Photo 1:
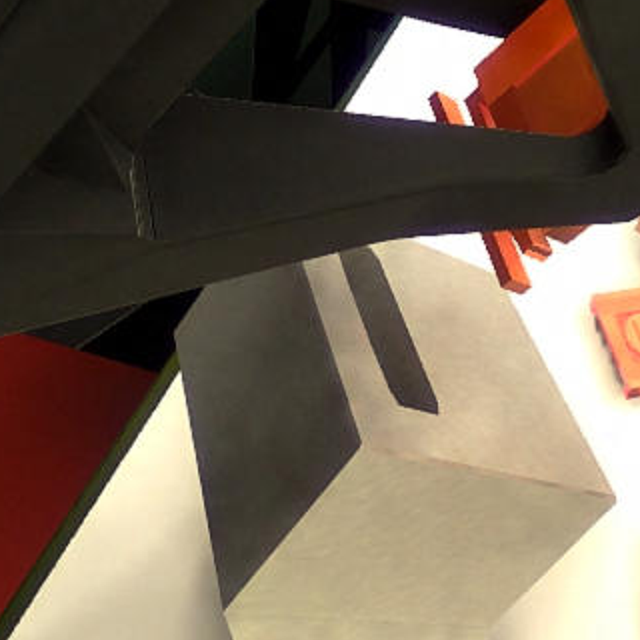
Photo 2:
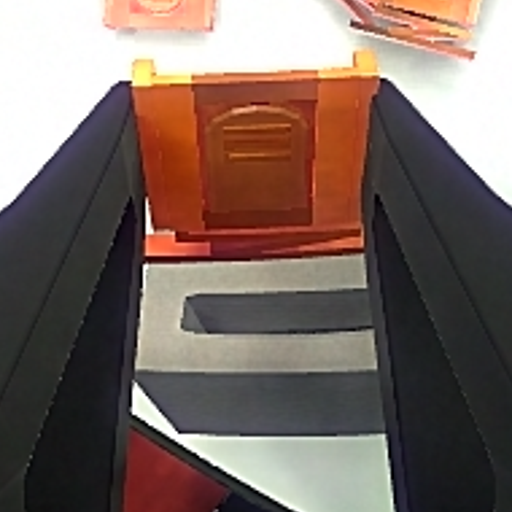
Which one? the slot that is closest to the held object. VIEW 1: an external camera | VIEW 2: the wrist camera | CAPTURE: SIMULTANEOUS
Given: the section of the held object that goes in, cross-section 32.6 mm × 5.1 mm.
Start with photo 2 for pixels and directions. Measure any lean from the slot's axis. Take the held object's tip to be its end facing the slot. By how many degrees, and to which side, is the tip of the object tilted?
12° to the left

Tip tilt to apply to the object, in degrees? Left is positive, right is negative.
-12°

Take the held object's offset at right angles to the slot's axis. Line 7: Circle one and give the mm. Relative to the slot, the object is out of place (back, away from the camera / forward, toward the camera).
Forward, toward the camera, 1.5 mm

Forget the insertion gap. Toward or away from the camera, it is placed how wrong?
Too much toward the camera

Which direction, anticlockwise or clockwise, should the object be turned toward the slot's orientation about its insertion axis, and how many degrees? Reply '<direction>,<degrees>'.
clockwise,8

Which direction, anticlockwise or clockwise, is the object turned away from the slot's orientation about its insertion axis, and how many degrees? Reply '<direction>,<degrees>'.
anticlockwise,8

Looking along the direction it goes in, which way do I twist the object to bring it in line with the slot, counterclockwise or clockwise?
Twist it 8° clockwise.
